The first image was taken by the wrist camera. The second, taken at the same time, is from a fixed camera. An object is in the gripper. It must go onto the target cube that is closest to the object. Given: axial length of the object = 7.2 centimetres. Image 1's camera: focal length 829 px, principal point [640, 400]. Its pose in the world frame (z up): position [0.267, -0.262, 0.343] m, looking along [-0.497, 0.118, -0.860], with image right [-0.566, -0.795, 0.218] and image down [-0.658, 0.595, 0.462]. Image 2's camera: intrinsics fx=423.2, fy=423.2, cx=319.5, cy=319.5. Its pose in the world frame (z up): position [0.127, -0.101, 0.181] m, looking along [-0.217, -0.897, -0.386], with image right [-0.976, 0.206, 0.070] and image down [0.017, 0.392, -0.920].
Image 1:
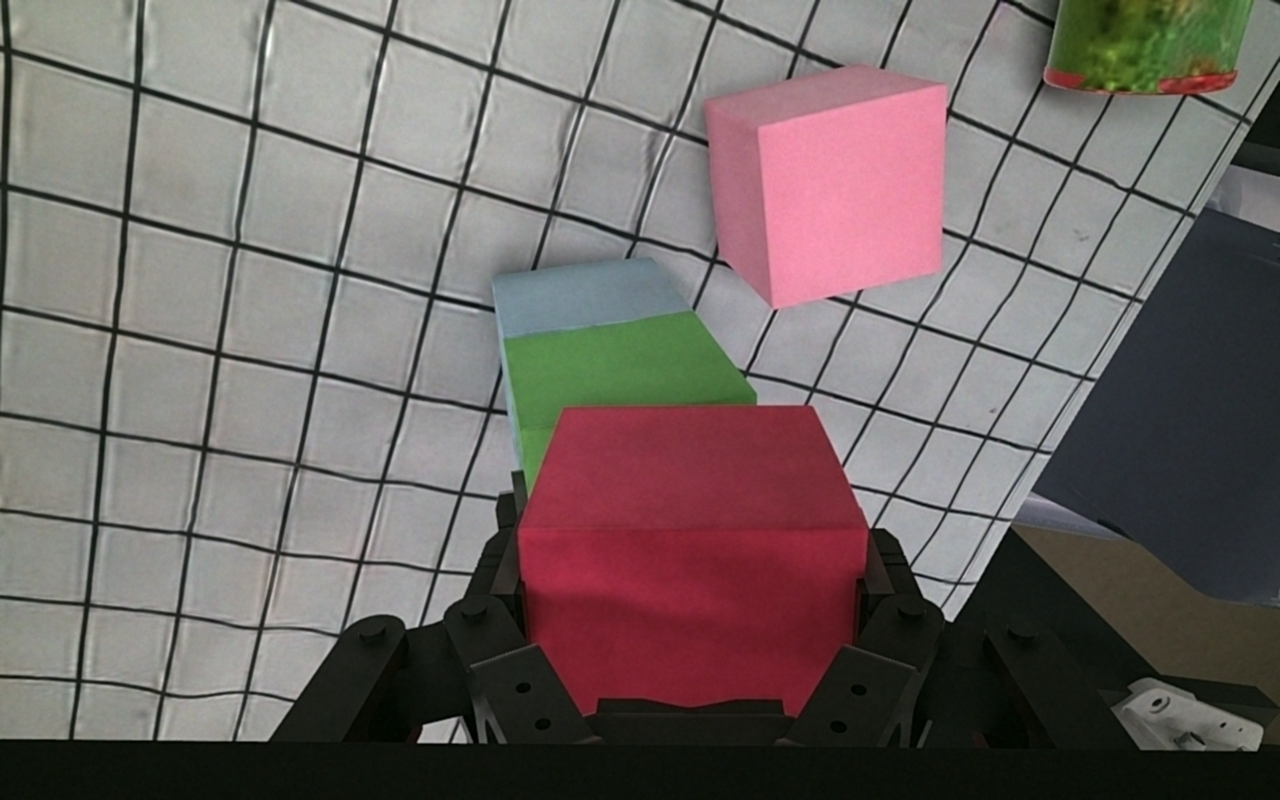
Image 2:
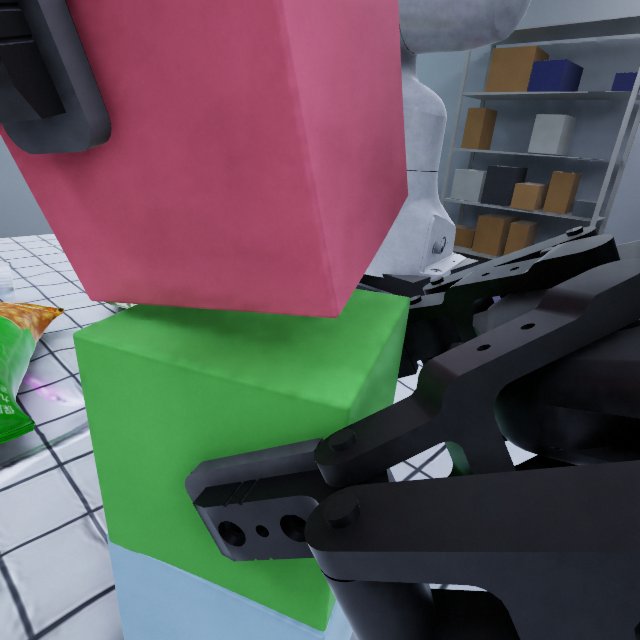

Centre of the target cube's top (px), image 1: [647, 507]
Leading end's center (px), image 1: [688, 517]
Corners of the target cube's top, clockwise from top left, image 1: [519, 429], [759, 392], [755, 572], [545, 612]
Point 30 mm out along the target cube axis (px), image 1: [671, 568]
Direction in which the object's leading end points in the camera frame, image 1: [0.05, -0.34, 0.94]
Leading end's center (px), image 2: [265, 244]
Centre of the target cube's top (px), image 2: [270, 310]
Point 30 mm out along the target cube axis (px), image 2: [272, 202]
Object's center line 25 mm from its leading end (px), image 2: [242, 157]
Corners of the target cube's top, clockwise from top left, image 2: [67, 331], [231, 263], [412, 295], [350, 407]
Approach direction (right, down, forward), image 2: [-0.07, 0.92, 0.39]
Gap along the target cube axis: 16 mm
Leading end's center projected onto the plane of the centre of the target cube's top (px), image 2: [264, 297]
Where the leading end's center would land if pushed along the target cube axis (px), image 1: [674, 486]
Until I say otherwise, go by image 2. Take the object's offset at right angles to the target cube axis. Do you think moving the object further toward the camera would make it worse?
No
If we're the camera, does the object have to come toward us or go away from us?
toward us
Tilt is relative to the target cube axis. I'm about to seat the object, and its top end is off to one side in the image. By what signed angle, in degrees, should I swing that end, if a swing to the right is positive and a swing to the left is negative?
15°
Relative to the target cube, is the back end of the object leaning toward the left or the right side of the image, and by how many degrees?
Toward the left side, 15 degrees
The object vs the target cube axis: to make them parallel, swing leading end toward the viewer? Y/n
Yes
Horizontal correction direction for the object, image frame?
right
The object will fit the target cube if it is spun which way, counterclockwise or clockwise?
counterclockwise
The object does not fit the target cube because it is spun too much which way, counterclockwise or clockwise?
clockwise
